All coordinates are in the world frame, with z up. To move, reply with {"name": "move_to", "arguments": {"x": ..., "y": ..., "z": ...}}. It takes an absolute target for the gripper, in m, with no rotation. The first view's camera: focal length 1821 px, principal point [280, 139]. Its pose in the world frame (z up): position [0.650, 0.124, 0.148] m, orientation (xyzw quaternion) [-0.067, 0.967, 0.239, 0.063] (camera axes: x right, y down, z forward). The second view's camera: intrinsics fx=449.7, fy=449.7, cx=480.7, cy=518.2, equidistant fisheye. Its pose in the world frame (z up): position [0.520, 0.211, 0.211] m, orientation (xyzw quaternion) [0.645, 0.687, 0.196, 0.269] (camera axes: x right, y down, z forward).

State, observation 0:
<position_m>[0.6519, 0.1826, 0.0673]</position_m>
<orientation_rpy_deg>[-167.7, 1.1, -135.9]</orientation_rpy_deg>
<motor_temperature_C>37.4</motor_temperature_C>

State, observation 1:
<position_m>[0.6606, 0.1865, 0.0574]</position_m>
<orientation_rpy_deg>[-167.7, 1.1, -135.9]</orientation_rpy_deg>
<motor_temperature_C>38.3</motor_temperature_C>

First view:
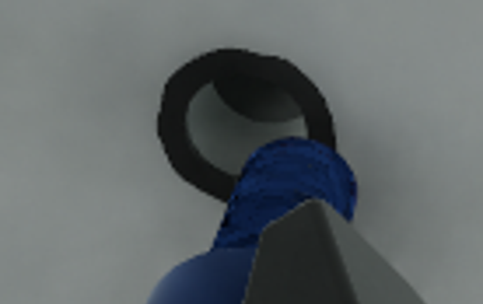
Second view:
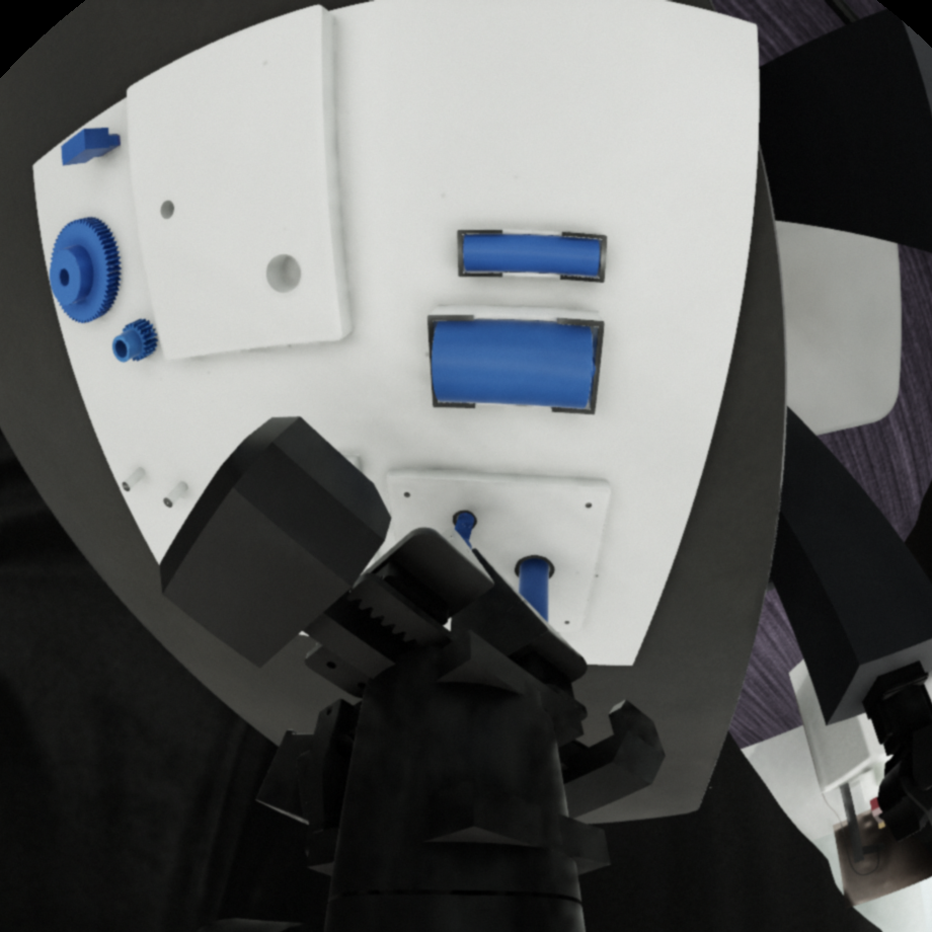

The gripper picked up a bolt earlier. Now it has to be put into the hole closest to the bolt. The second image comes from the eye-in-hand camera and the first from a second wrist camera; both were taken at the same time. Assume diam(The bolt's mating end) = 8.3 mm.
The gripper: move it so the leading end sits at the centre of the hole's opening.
{"name": "move_to", "arguments": {"x": 0.6653, "y": 0.1851, "z": 0.0529}}
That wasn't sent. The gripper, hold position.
{"name": "move_to", "arguments": {"x": 0.6606, "y": 0.1865, "z": 0.0574}}
